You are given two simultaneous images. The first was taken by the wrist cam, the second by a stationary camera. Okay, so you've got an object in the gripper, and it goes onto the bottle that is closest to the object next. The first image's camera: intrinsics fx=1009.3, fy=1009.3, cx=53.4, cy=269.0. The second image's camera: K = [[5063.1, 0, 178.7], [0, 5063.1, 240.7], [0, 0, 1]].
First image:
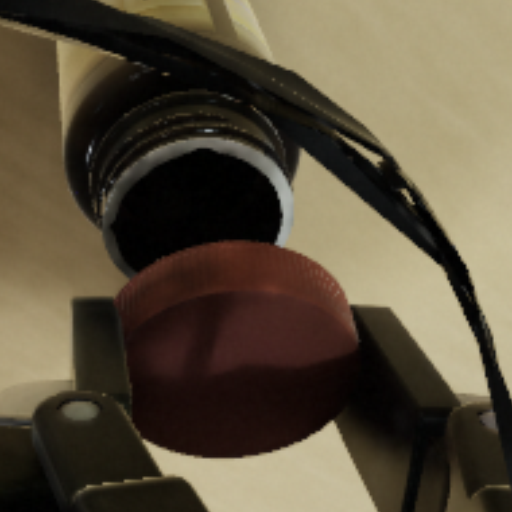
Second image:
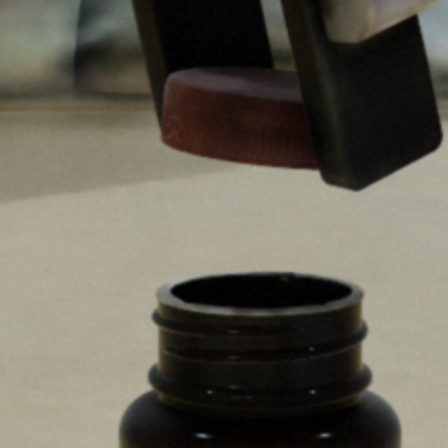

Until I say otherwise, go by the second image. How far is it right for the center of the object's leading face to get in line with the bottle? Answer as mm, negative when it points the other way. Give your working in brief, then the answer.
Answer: Leading end at (282, 149), bottle at (259, 290)
Gap along the axis ≈ 23.0 mm
Pushed straight on, it lands at (282, 284)
Its miss has a component of 22.2 px right
Scale that way ≈ 5.96 px/mm
Offset = 22.2 / 5.96 = 3.7 mm
Answer: -3.7
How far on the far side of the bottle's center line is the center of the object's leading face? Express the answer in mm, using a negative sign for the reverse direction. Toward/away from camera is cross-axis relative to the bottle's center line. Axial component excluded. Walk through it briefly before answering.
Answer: The second image: leading end at (282, 149), bottle at (259, 290)
The first image: leading end at (225, 333), bottle at (197, 223)
Let g be the gap along the axis, d the offset away from the second image's camera, and s the offset to the right in the second image
s ≈ 3.7 mm
In the second image it looks 23.6 mm out along the axis: 0.98 g + 0.2 d = 23.6
In the first image it looks 0.3 mm across the axis (right is positive): 0.59 d - 0.81 s = 0.3
Solving: g = 22.9 mm, d = 5.6 mm
Answer: 5.6
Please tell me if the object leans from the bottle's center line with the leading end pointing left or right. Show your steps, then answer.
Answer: Leading end at (282, 149)
10 mm back along its center line: (287, 90)
If it were straight, that would be at (282, 90)
The difference has a component of 5.1 px right
At about 5.99 px/mm, that's 5.1 / 5.99 = 0.9 mm
Its tail end leans asin(0.9 / 10) = 5° that way, so its leading end points left
Answer: Left
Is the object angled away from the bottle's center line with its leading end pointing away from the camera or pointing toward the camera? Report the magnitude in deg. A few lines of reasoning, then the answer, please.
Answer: If it were straight, the object would be seen about 80° from end-on
It's seen about 82° from end-on
Its tail end leans 82 - 80 = 2° away from the camera, so its leading end points toward the camera
Answer: Toward, 2°
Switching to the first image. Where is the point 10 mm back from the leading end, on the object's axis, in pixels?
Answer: (232, 378)
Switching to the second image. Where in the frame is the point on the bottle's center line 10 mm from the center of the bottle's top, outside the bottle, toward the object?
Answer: (259, 231)
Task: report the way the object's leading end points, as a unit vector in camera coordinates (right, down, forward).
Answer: [-0.08, 0.98, 0.16]
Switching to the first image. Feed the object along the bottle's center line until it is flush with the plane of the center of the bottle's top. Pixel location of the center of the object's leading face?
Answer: (206, 252)
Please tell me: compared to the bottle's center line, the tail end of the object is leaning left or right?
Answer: Left
